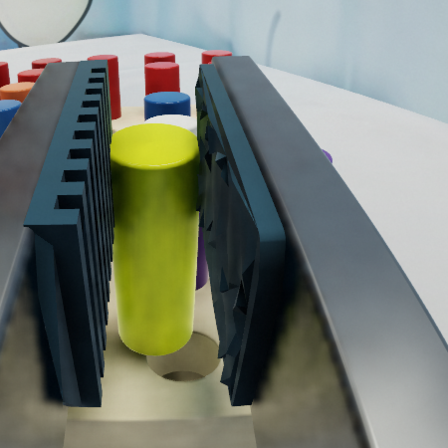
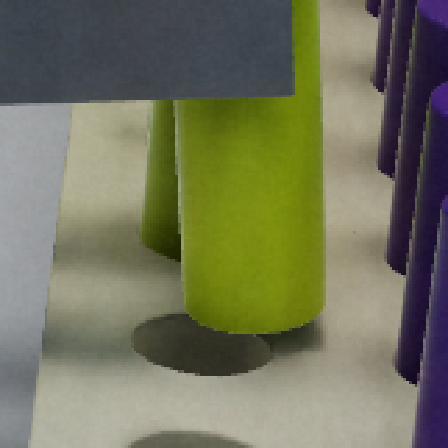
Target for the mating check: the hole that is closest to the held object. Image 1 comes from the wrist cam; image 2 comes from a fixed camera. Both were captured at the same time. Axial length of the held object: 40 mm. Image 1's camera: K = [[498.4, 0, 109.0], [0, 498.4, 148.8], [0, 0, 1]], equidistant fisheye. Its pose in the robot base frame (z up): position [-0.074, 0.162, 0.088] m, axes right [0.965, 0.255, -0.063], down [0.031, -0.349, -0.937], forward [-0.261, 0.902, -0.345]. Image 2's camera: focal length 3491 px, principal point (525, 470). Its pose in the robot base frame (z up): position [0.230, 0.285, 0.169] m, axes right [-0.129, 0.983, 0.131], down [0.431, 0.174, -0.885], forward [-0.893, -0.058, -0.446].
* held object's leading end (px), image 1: (155, 328)
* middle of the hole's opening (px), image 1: (183, 354)
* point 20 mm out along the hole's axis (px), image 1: (185, 267)
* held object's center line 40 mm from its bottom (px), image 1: (152, 143)
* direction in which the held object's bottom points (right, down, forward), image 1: [0.06, 0.88, 0.46]
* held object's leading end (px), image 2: (255, 306)
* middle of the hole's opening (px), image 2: (202, 343)
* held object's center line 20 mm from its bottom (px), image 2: (248, 121)
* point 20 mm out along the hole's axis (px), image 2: (220, 157)
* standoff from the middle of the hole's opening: 2.3 mm
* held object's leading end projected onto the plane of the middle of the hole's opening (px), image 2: (253, 326)
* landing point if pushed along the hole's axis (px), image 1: (155, 337)
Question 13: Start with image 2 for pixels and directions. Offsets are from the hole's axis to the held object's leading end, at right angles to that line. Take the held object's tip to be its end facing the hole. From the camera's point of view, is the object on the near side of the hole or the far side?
The far side.
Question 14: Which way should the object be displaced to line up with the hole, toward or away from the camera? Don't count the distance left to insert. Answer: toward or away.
toward
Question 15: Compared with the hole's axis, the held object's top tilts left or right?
left
